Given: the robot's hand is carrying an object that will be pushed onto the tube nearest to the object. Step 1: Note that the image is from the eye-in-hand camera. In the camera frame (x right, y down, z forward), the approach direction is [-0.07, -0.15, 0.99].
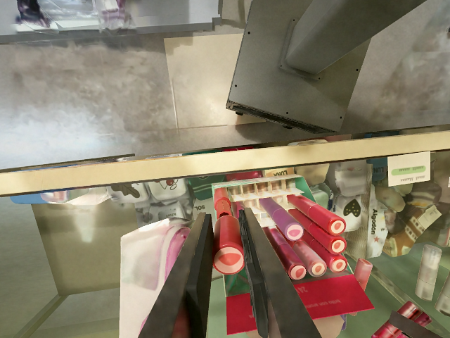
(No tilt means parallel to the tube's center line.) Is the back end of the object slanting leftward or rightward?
It slants leftward.
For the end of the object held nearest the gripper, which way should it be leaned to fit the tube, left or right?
right
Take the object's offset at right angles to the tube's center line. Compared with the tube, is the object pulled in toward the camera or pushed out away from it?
Pulled in
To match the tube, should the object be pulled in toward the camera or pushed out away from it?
Pushed out
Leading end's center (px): (227, 227)
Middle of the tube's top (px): (224, 217)
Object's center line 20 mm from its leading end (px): (228, 246)
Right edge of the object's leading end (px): (240, 225)
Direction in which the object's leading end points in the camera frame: [0.00, -0.16, 0.99]
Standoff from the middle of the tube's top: 26.4 mm
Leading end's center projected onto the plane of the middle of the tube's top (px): (224, 210)
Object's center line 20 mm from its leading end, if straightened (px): (230, 246)
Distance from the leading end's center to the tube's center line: 6.0 mm
